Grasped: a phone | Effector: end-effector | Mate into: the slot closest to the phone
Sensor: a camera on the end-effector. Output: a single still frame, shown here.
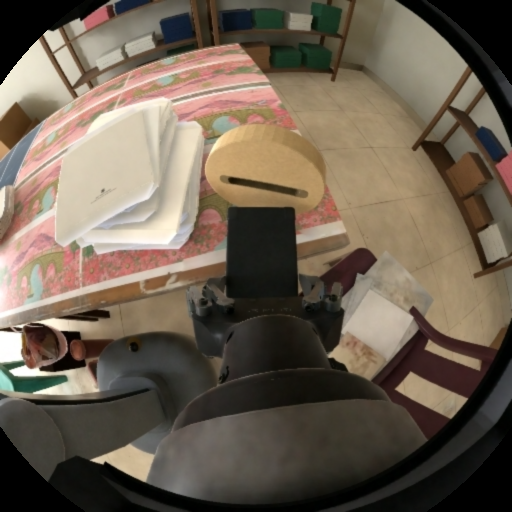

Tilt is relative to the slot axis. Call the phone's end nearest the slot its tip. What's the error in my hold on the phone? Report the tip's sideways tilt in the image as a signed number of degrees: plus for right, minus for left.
-13°
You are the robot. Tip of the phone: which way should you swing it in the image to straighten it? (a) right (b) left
a
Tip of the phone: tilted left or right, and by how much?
Left by 13°
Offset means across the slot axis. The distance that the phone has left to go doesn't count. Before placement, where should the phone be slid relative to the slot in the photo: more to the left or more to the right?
It should be slid more to the left.
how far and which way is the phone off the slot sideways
3.5 mm right
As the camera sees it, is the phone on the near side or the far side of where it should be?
the far side
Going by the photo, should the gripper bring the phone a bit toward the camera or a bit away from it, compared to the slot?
A bit toward the camera, 21.8 mm.
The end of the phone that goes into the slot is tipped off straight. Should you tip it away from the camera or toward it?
away
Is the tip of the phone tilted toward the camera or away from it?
toward
